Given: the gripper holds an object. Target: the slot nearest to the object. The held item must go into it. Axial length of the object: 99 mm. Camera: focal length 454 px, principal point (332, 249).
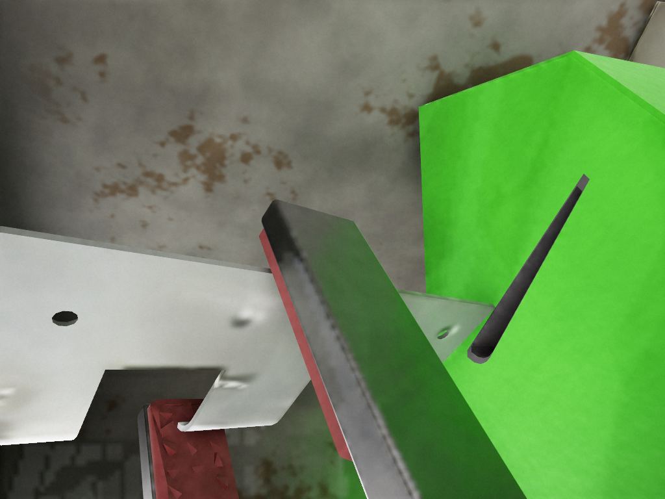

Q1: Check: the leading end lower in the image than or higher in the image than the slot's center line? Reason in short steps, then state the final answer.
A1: Leading end at (431, 370), slot at (521, 291)
Gap along the axis ≈ 11.4 mm
Pushed straight in, it lands at (469, 371)
Its miss has a component of 81.2 px down in the image
Scale that way ≈ 3.99 px/mm
Offset = 81.2 / 3.99 = 20.4 mm
Final answer: lower
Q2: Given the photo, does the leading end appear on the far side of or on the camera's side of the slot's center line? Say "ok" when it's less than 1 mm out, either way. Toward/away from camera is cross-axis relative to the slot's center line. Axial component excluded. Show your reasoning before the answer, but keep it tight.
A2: Leading end at (431, 370), slot at (521, 291)
Gap along the axis ≈ 11.4 mm
Pushed straight in, it lands at (469, 371)
Its miss has a component of 53.0 px away from the camera
Scale that way ≈ 2.21 px/mm
Offset = 53.0 / 2.21 = 24.0 mm
Final answer: far side
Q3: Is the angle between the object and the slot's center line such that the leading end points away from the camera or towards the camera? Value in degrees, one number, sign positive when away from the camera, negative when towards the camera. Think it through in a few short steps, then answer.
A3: If it were straight, the object would be seen about 65° from end-on
It's seen about 40° from end-on
Its tail end leans 65 - 40 = 25° towards the camera, so its leading end points away from the camera
Final answer: 25
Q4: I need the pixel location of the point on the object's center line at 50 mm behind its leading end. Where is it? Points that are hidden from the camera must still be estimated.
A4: (270, 368)
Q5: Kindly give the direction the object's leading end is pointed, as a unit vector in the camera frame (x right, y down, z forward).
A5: [0.79, 0.16, 0.59]
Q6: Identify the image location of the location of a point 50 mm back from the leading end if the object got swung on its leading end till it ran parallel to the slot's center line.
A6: (243, 366)
